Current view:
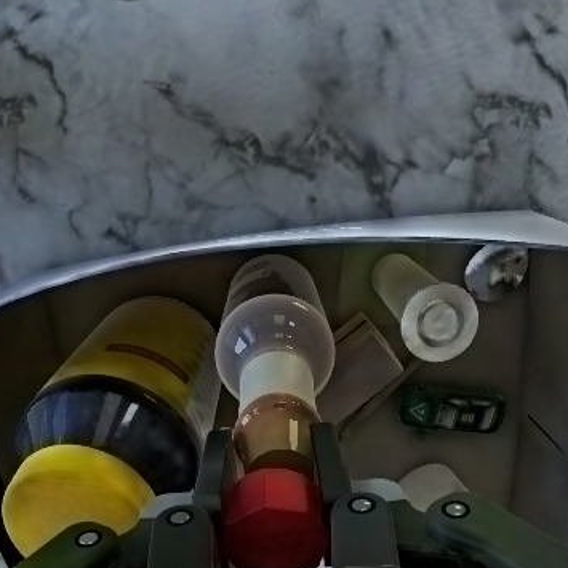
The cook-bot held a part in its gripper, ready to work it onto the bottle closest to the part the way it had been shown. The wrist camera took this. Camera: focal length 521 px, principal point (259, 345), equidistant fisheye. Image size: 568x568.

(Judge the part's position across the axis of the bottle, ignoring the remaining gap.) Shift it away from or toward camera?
Toward

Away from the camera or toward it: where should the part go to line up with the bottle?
Toward it

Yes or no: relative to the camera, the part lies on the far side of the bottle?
Yes

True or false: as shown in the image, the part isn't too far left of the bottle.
False

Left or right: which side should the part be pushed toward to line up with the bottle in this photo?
right

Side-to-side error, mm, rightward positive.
-1.9 mm
